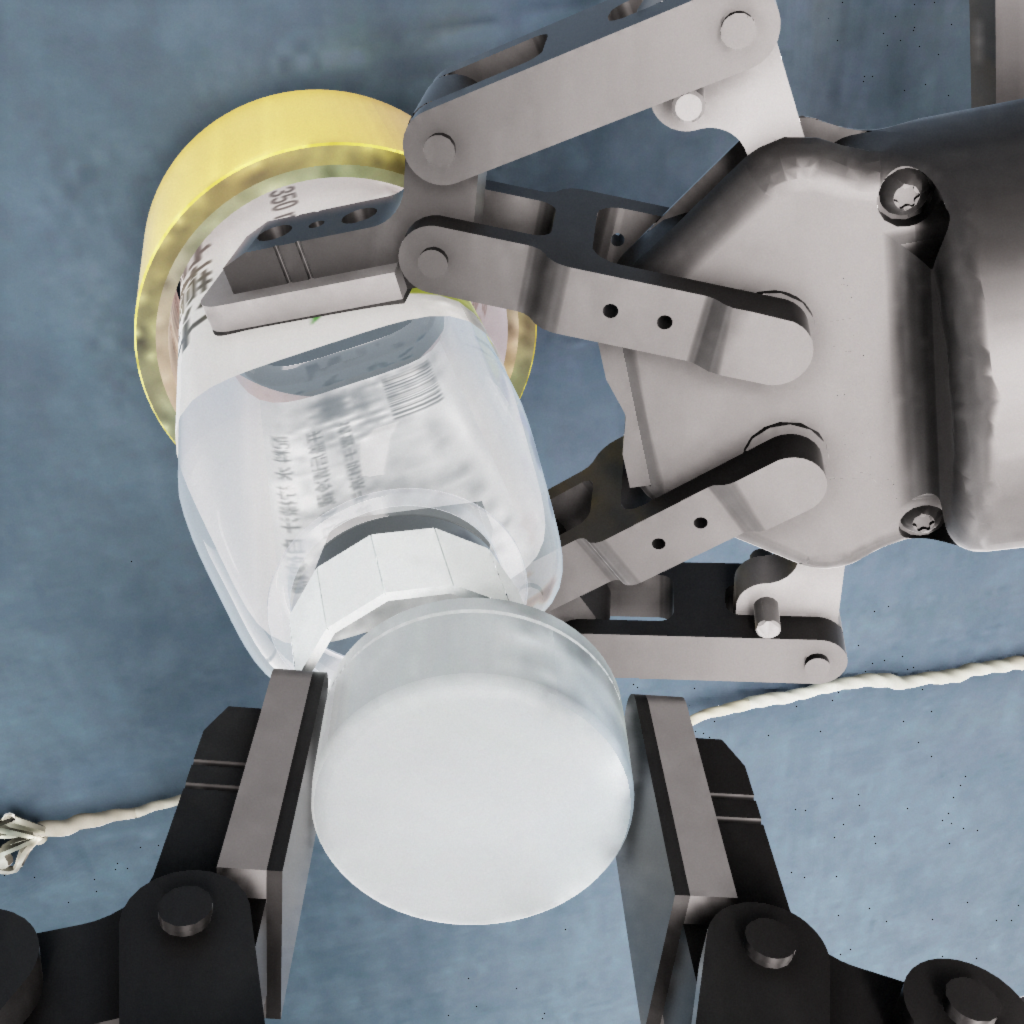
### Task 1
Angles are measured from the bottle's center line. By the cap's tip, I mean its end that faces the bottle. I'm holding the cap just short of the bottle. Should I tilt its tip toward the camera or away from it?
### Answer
Toward the camera.
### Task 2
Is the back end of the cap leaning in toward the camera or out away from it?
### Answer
toward
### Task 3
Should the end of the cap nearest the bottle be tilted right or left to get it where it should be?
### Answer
left
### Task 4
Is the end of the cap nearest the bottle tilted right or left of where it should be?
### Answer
right
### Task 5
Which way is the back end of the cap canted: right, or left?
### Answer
It's canted left.
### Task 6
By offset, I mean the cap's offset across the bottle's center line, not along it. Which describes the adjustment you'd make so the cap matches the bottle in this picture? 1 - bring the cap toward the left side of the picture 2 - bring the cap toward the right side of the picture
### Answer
1
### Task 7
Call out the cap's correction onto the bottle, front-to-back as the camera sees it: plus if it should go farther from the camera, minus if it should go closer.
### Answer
-3.0 mm
